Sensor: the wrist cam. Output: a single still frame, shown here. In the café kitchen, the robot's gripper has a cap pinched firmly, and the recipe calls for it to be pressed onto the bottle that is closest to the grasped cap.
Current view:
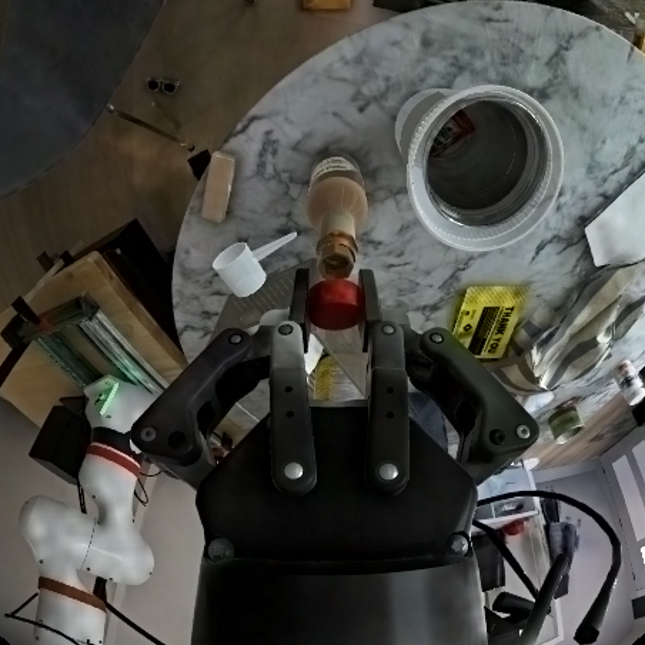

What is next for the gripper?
Swing the cap's back end 13.2 degrees to the near side, pivoting on its leading end. Move the cap 9.4 mm to the far side. Then slide it straight on.
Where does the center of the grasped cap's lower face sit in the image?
(334, 295)
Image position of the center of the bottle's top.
(335, 267)
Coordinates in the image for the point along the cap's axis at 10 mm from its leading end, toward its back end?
(334, 312)
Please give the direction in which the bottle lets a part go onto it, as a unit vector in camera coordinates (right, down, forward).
[0.04, -0.58, 0.82]
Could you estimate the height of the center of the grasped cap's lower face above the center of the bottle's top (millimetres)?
36.4
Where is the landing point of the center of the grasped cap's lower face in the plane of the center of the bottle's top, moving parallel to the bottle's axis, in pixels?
(335, 253)
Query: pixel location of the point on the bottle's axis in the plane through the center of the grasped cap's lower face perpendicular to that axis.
(334, 309)
